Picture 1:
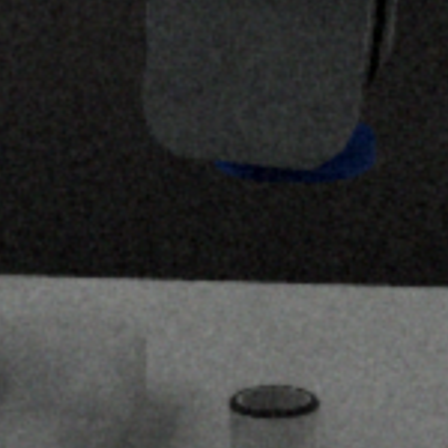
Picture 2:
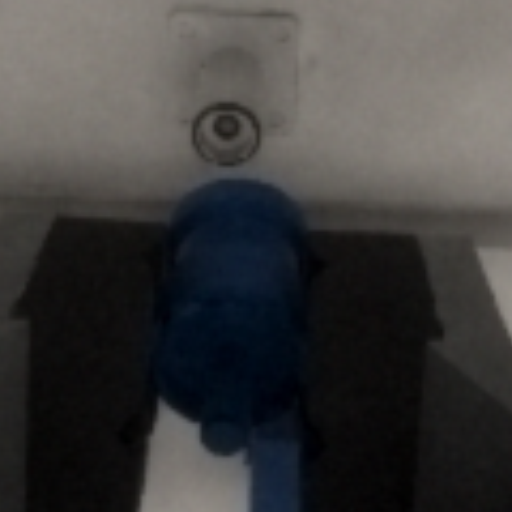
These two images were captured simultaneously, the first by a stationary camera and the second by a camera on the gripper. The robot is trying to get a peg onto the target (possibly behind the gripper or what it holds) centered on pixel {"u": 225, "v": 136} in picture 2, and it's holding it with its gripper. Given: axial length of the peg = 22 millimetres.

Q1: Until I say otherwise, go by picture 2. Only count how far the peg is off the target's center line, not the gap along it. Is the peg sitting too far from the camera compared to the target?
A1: No
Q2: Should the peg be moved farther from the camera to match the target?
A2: Yes
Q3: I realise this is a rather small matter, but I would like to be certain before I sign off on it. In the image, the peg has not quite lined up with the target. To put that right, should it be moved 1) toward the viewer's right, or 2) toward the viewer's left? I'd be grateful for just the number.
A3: 2
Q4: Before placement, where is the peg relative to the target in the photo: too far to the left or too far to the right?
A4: It's too far to the right.
